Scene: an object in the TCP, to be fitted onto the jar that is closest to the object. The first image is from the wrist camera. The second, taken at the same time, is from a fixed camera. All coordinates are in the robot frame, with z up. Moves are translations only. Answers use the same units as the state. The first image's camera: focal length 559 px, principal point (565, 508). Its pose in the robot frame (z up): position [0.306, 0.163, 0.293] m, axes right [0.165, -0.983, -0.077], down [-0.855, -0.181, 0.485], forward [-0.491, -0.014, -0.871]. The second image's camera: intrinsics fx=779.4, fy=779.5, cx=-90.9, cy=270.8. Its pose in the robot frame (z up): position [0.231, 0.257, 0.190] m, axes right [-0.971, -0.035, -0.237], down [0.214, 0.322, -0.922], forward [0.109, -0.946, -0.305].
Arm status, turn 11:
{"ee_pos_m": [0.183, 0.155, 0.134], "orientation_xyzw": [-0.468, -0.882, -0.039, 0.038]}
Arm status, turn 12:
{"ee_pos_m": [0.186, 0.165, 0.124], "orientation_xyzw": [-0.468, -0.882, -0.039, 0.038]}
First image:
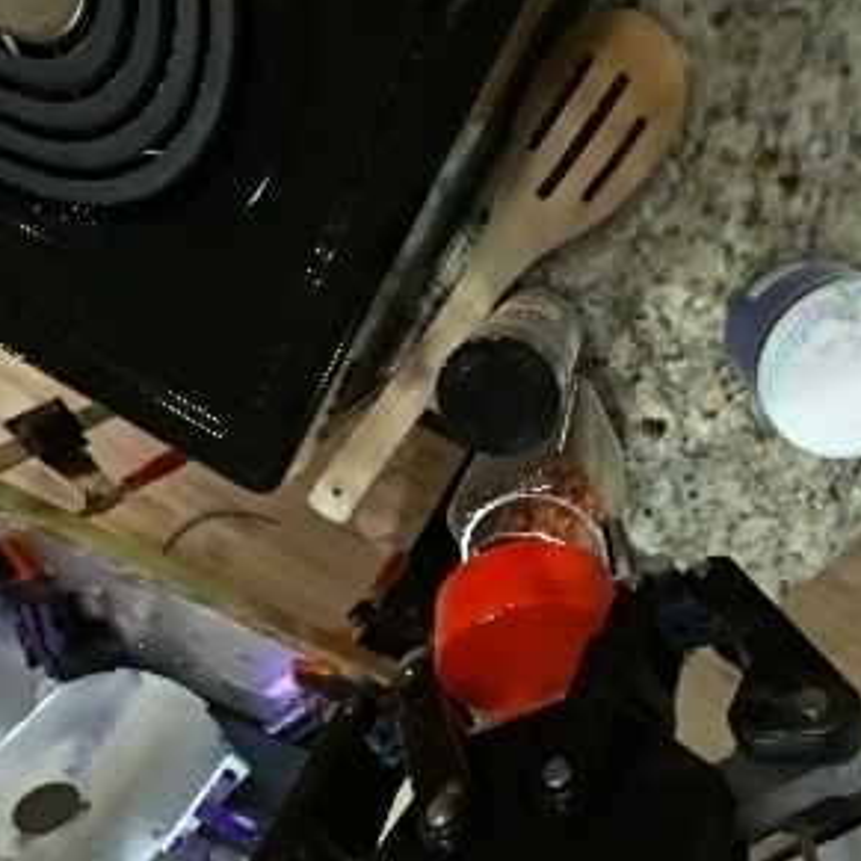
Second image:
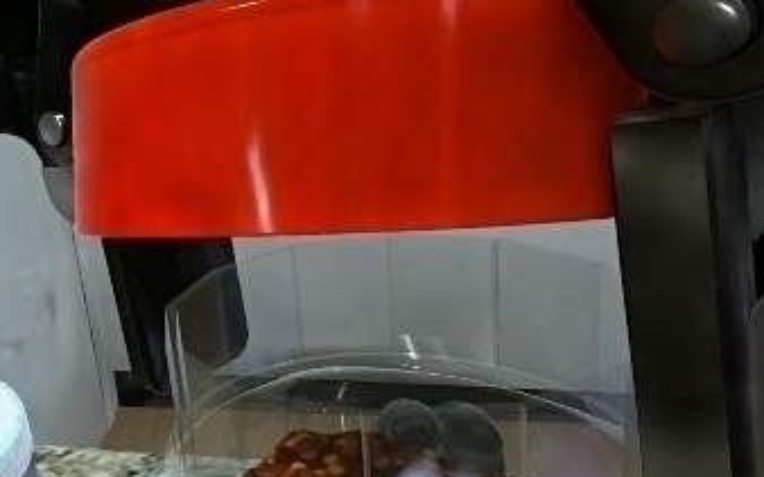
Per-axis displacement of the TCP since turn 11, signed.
[0.003, 0.010, -0.010]

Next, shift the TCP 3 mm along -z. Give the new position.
[0.186, 0.165, 0.121]

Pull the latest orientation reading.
[-0.468, -0.882, -0.039, 0.038]

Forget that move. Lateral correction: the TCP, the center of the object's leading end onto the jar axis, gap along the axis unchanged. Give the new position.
[0.181, 0.167, 0.124]
